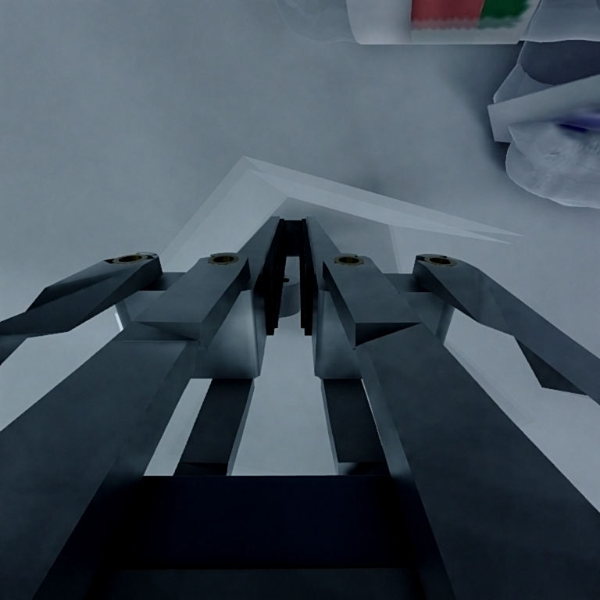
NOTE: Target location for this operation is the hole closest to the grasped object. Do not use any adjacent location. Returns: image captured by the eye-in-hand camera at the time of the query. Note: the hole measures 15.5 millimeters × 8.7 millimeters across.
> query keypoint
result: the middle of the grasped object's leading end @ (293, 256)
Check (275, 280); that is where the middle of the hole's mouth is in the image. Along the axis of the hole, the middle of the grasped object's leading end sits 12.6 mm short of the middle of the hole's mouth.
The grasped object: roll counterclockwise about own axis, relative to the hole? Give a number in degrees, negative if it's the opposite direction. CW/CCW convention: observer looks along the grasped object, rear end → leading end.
2
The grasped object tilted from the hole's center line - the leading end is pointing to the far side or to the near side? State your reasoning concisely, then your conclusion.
If it were straight, the grasped object would be seen about 81° from end-on
It's seen about 92° from end-on
Its rear end leans 92 - 81 = 11° to the far side, so its leading end points to the near side
=> Near side
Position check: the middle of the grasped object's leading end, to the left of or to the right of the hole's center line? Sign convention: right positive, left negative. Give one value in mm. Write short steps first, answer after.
Leading end at (293, 256), hole at (275, 280)
Gap along the axis ≈ 12.6 mm
Pushed straight in, it lands at (293, 279)
Its miss has a component of 18.2 px right
Scale that way ≈ 1.81 px/mm
Offset = 18.2 / 1.81 = 10.1 mm
=> 10.1
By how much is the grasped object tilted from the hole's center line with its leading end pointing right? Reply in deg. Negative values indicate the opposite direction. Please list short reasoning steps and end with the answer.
Leading end at (293, 256)
10 mm back along its center line: (293, 238)
If it were straight, that would be at (292, 237)
The difference has a component of 0.4 px right
At about 1.88 px/mm, that's 0.4 / 1.88 = 0.2 mm
Its rear end leans asin(0.2 / 10) = 1° that way, so its leading end points left
=> -1
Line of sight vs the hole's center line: 76°
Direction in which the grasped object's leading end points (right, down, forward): [0.00, 0.99, 0.14]
